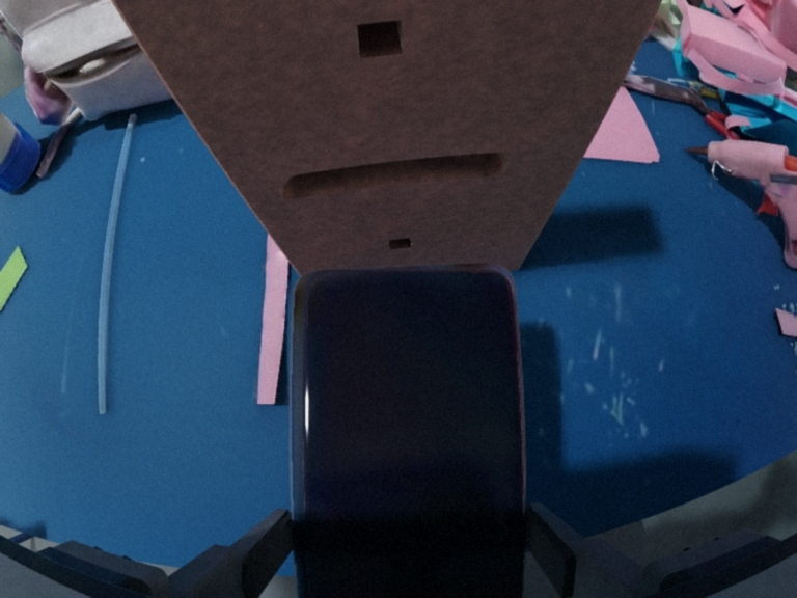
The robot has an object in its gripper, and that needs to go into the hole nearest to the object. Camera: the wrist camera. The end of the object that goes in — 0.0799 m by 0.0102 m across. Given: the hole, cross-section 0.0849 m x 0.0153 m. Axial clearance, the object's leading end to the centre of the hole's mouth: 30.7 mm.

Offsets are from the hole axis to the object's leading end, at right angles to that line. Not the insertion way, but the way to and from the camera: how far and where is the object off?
13.0 mm too far from the camera
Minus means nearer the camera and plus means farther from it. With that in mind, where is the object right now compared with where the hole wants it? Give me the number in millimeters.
+13.0 mm
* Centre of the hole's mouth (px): [393, 173]
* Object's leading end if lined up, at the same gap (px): [402, 250]
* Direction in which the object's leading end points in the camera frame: [-0.02, -0.96, 0.29]
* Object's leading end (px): [403, 265]
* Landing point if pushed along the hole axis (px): [394, 193]
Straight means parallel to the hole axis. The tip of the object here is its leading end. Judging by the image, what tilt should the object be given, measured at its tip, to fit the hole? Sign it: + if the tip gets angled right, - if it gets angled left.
-5.0°
